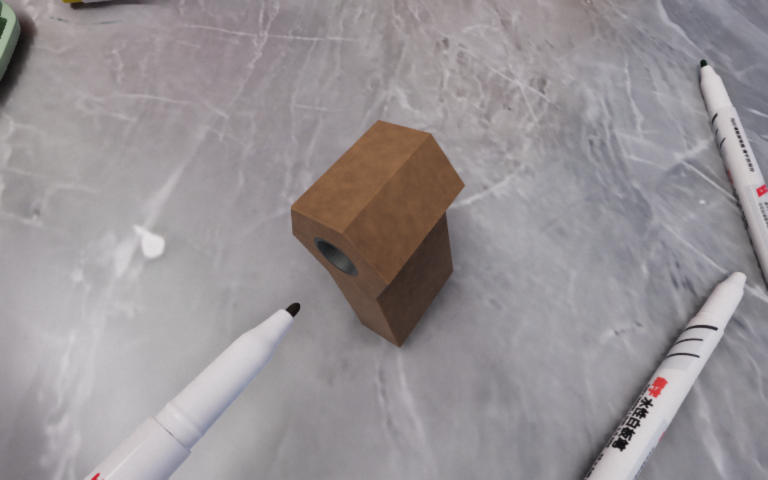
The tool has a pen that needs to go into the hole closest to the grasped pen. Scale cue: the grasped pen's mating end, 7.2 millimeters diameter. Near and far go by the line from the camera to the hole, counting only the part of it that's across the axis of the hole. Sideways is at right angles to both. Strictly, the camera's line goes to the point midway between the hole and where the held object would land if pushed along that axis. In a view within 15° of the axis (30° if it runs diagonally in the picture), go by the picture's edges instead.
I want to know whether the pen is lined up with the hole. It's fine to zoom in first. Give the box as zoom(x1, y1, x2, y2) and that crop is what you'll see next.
zoom(190, 190, 400, 400)
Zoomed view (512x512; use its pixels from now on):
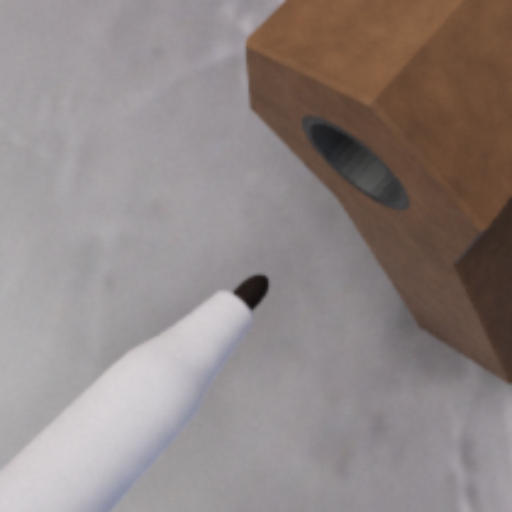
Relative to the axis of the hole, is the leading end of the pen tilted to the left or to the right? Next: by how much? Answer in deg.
3° right
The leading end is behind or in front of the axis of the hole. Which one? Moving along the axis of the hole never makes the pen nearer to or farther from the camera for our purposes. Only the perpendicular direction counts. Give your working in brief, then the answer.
Leading end at [266, 277], hole at [355, 164]
Gap along the axis ≈ 13.1 mm
Pushed straight in, it lands at [355, 174]
Its miss has a component of 7.7 px away from the viewer
Scale that way ≈ 2.83 px/mm
Offset = 7.7 / 2.83 = 2.7 mm
Final answer: behind
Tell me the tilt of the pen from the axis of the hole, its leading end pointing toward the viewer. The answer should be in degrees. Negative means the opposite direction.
-12
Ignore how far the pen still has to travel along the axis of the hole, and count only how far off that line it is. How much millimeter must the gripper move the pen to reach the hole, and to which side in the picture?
0.7 mm to the left
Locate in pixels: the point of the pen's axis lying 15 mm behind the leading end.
[145, 400]
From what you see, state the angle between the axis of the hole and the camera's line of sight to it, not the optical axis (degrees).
74
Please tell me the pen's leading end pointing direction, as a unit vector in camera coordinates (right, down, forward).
[0.55, -0.60, 0.58]
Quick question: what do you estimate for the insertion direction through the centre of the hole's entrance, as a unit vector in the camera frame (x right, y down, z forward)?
[0.59, -0.71, 0.39]
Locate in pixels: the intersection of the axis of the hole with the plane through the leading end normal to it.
[263, 269]
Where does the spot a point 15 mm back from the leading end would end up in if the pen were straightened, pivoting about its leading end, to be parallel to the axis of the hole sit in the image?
[150, 410]
